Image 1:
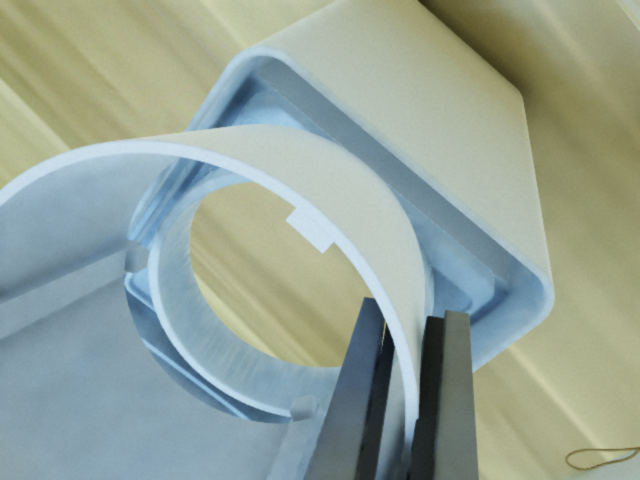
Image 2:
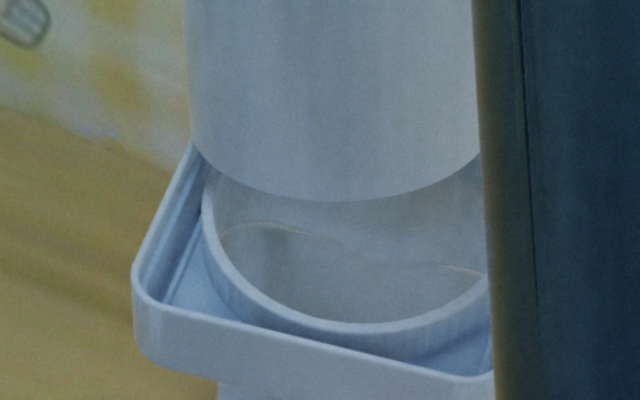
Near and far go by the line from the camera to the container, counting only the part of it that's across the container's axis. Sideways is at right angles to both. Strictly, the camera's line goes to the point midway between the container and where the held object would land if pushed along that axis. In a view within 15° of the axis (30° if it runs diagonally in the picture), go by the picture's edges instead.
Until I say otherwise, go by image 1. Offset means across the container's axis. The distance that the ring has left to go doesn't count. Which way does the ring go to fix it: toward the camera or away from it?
Away from the camera, 12.0 mm.

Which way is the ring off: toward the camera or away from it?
Toward the camera, 12.0 mm.

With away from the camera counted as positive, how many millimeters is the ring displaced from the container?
-12.0 mm

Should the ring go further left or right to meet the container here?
right

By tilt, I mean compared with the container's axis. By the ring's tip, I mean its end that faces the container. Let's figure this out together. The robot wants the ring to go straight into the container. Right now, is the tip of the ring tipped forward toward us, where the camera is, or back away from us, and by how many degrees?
Back away from us, 15 degrees.

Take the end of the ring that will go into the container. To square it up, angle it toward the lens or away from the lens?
Toward the lens

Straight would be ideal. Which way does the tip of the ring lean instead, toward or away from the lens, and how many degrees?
Away from the lens, 15°
